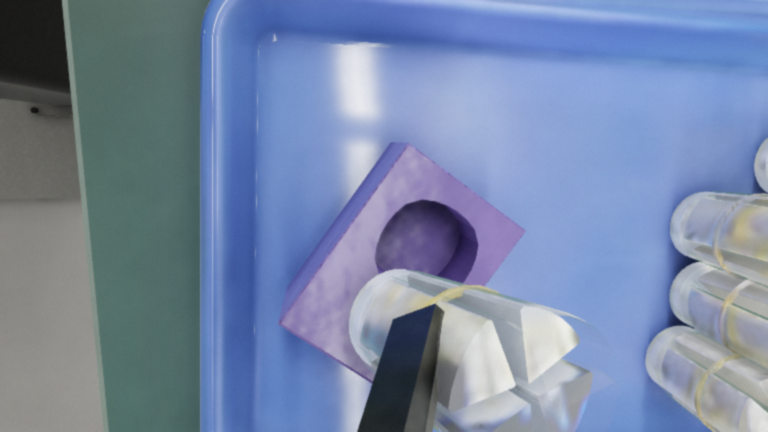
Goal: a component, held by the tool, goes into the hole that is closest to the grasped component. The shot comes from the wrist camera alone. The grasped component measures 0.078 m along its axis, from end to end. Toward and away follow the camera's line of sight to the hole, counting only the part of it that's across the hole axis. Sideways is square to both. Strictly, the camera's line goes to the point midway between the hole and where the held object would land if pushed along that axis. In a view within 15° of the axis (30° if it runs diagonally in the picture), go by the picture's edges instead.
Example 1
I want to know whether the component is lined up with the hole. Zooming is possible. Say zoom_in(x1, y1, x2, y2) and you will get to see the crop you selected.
zoom_in(240, 2, 670, 432)
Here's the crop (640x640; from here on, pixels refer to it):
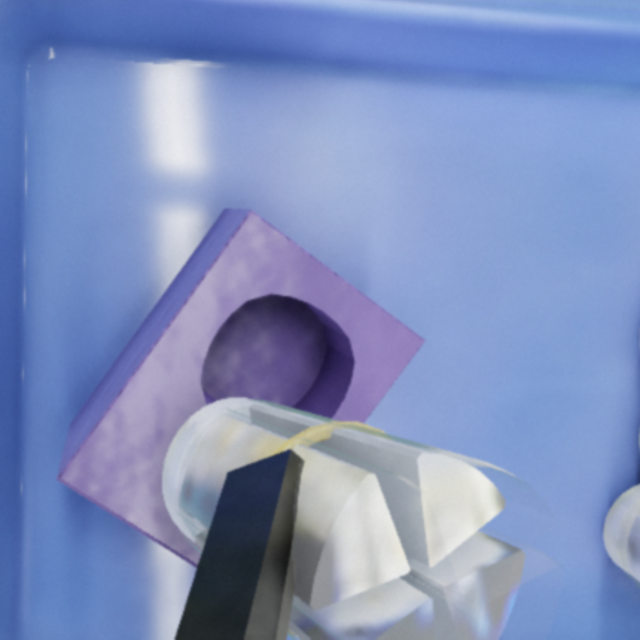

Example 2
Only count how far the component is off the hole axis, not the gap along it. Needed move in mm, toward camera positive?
8.2 mm

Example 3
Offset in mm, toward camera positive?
-8.2 mm

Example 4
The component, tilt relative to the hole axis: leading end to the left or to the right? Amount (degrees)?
19 deg left
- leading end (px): (229, 470)
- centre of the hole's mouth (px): (278, 371)
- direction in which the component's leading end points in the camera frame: [-0.45, -0.08, 0.89]
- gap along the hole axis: 21.8 mm
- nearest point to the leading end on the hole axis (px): (296, 391)
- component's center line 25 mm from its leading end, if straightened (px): (245, 511)
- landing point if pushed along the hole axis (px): (218, 442)
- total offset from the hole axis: 25.3 mm
